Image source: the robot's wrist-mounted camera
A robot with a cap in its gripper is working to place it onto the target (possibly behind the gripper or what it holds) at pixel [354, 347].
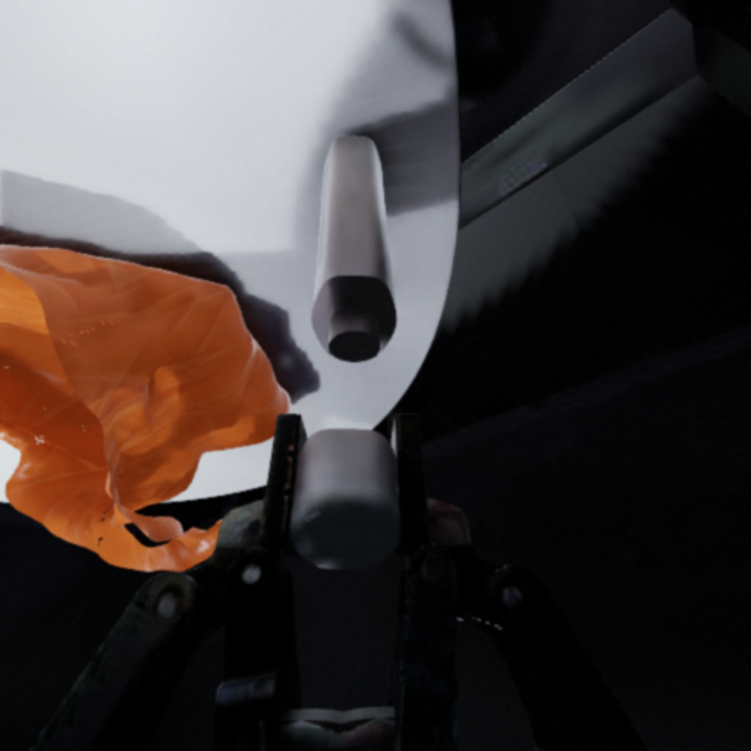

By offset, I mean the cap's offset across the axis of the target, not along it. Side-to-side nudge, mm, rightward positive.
2.0 mm

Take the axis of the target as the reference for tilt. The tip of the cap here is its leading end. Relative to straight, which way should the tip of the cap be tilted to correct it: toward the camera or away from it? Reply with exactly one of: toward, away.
toward

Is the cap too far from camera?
Yes

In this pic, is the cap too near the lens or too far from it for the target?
Too far

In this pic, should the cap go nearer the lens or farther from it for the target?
Nearer
